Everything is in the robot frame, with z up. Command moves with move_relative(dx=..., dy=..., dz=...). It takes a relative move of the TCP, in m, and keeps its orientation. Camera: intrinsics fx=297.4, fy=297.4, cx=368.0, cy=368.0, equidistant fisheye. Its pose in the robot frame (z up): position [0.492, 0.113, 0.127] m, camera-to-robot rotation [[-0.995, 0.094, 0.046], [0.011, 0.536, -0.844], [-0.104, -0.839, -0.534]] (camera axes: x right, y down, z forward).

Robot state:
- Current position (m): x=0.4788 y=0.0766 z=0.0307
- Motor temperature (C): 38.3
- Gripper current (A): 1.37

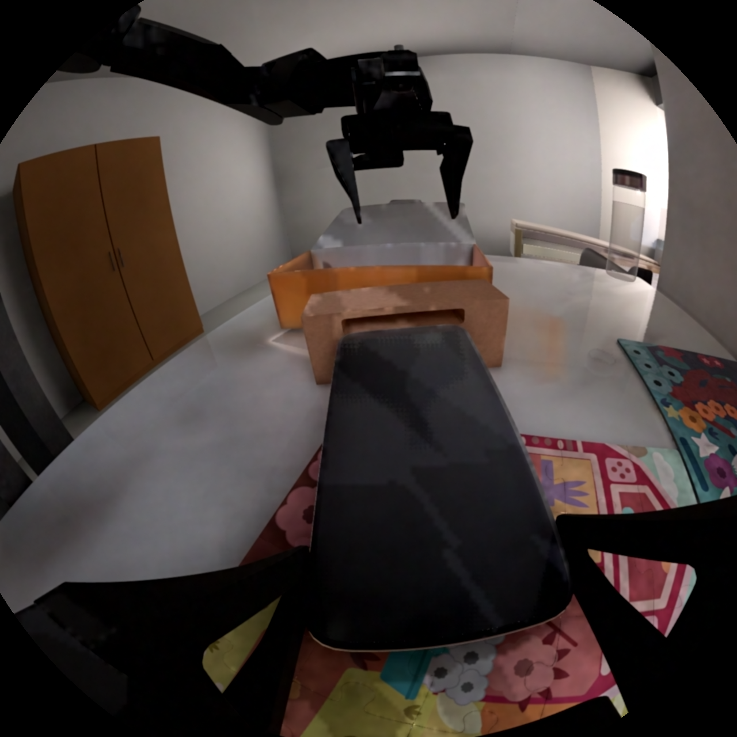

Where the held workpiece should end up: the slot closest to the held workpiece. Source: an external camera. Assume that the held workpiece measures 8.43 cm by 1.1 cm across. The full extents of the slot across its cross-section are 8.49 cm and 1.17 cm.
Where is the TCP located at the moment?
x=0.4788 y=0.0766 z=0.0307
